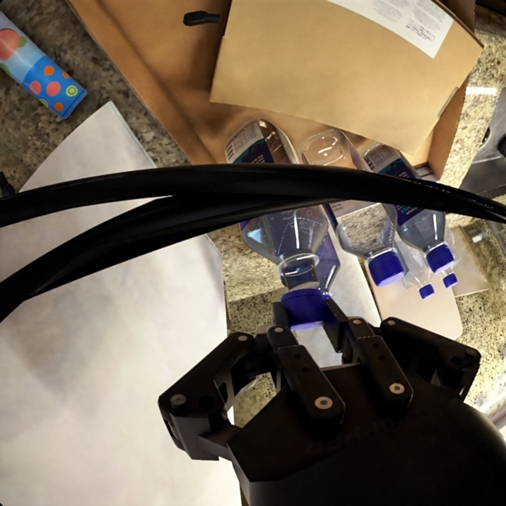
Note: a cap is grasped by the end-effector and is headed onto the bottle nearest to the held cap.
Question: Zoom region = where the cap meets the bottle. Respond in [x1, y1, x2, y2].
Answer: [240, 250, 340, 350]
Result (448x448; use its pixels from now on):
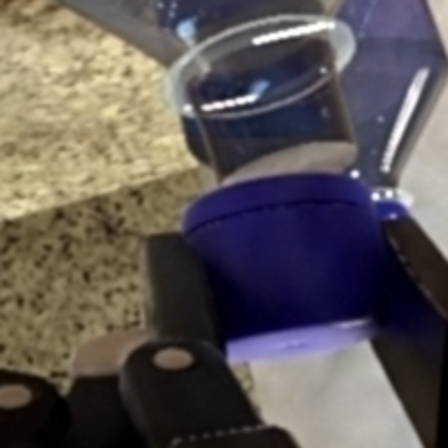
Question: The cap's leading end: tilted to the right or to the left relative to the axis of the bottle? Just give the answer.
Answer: Right
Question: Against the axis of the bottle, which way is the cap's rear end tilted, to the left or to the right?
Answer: Left
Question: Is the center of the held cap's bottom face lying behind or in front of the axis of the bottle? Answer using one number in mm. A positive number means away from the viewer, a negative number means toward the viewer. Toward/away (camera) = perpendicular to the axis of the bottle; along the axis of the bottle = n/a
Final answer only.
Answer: -6
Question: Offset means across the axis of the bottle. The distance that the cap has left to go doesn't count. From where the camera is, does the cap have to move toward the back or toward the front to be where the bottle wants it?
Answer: back
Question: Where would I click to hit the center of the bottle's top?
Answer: x=289, y=173
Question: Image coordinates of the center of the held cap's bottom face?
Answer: x=275, y=203
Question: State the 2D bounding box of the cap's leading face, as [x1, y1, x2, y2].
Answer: [179, 170, 369, 231]
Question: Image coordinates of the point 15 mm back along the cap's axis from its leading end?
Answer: x=287, y=299
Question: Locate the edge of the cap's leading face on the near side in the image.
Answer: x=266, y=174
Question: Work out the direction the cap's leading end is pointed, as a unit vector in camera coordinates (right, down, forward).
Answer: [-0.06, -0.88, 0.46]
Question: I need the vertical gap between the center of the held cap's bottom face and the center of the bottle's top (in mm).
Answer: 6
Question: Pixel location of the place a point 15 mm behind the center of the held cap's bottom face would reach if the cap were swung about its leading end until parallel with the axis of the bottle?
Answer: x=301, y=296
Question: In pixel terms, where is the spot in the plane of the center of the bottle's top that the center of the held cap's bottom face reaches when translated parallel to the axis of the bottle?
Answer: x=265, y=167
